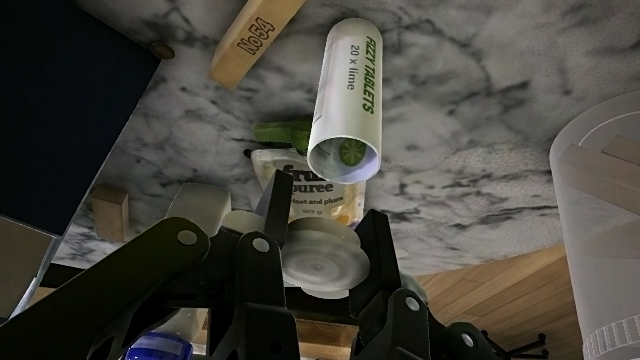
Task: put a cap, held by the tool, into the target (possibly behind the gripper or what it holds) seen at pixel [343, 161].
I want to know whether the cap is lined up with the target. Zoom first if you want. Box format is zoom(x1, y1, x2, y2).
zoom(230, 90, 420, 280)
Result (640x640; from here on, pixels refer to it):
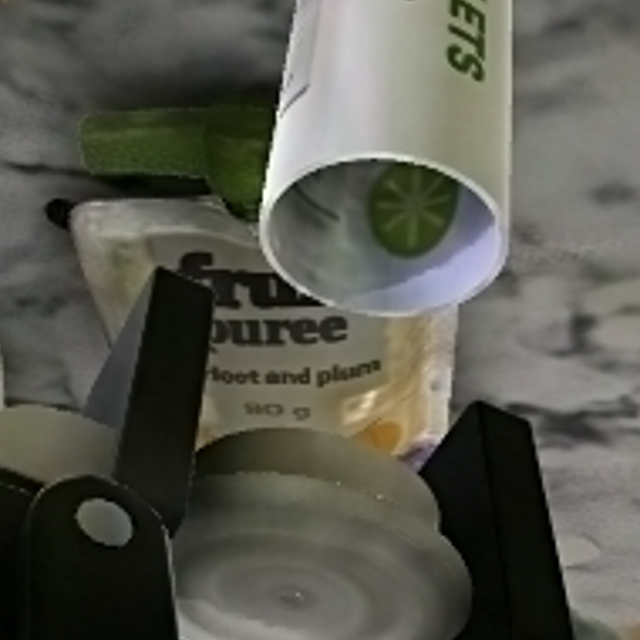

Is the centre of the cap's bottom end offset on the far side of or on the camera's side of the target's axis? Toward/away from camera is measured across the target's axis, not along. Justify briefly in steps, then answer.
Leading end at (308, 506), target at (382, 240)
Gap along the axis ≈ 35.5 mm
Pushed straight in, it lands at (337, 246)
Its miss has a component of 11.0 px away from the camera
Scale that way ≈ 5.41 px/mm
Offset = 11.0 / 5.41 = 2.0 mm
Answer: far side

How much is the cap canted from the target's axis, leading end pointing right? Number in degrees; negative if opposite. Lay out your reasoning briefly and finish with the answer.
Leading end at (308, 506)
10 mm back along its center line: (293, 591)
If it were straight, that would be at (298, 594)
The difference has a component of 4.8 px left
At about 10.05 px/mm, that's 4.8 / 10.05 = 0.5 mm
Its rear end leans asin(0.5 / 10) = 3° that way, so its leading end points right
Answer: 3

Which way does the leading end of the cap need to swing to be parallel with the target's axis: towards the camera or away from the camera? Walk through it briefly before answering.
If it were straight, the cap would be seen about 61° from end-on
It's seen about 58° from end-on
Its rear end leans 61 - 58 = 3° towards the camera, so its leading end points away from the camera
Answer: towards

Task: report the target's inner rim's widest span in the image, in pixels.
235

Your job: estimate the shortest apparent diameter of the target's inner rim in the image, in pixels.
152

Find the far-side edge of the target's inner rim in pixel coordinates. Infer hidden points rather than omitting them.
(374, 311)

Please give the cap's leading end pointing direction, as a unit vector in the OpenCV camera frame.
[0.15, -0.74, 0.65]

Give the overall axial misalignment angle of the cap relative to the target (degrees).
4
